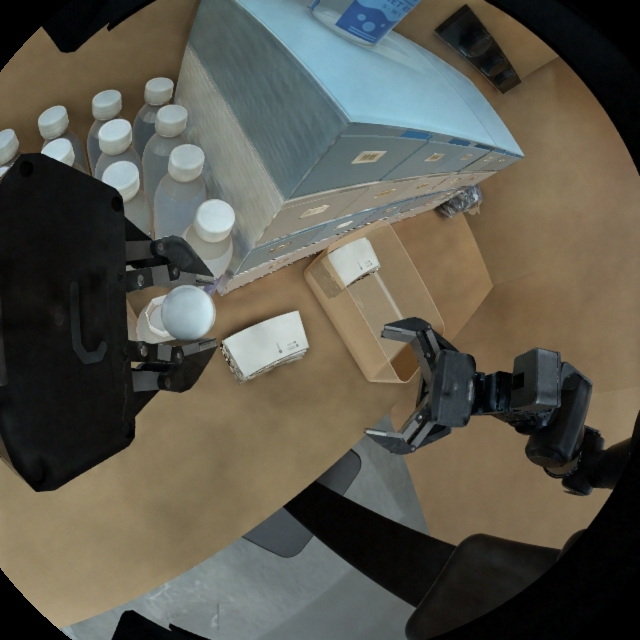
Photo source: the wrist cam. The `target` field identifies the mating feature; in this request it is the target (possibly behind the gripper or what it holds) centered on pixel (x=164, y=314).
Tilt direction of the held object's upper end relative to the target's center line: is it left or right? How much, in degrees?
9 deg left
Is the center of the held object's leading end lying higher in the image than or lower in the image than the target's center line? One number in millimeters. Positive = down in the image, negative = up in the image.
1.1
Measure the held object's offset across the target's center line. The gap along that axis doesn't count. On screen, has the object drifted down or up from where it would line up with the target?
Down
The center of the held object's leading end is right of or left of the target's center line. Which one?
Right
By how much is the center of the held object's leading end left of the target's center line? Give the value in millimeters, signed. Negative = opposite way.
-17.5
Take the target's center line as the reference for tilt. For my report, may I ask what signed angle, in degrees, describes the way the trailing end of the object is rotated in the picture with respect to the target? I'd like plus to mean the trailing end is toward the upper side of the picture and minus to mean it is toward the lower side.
-14°
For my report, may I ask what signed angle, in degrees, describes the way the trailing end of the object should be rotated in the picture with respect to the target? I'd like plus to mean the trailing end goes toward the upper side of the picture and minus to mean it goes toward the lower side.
+14°
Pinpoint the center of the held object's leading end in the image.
(190, 312)
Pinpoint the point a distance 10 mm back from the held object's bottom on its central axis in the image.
(188, 313)
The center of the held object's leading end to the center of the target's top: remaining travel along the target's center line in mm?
Unclear from nearly end-on: about 11 to 32 mm. A side view would help.
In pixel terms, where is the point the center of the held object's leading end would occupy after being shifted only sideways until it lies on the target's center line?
(163, 307)
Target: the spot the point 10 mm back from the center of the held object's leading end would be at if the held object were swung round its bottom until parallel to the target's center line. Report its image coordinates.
(191, 309)
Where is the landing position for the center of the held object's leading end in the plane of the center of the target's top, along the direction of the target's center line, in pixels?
(188, 318)
